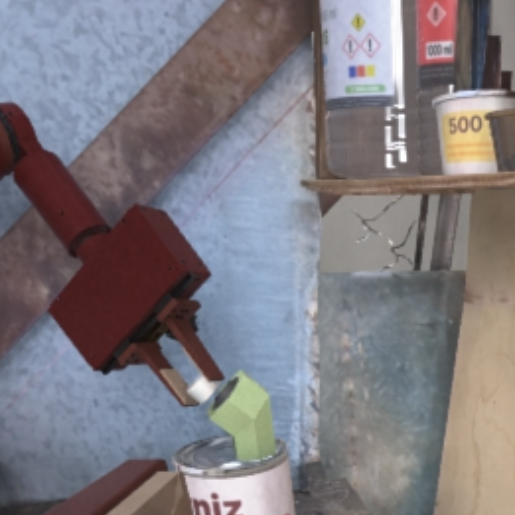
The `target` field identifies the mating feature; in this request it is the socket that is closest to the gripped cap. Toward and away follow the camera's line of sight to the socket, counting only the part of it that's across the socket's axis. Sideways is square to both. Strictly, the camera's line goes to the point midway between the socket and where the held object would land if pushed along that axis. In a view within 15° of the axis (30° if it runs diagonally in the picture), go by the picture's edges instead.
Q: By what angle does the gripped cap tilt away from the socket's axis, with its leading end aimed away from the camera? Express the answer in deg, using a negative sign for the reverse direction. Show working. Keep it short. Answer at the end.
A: If it were straight, the gripped cap would be seen about 79° from end-on
It's seen about 84° from end-on
Its rear end leans 84 - 79 = 5° farther from the camera, so its leading end points closer to the camera
Answer: -5
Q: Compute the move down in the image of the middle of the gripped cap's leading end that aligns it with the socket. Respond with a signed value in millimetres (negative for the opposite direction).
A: -7.0
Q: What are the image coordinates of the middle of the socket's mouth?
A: x=225, y=393
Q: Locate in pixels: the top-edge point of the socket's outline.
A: x=235, y=379
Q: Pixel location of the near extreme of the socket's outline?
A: x=228, y=396
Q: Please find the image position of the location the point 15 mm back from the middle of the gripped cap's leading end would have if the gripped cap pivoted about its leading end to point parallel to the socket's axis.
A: x=197, y=382
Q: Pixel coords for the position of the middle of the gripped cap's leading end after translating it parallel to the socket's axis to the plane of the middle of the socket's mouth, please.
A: x=217, y=397
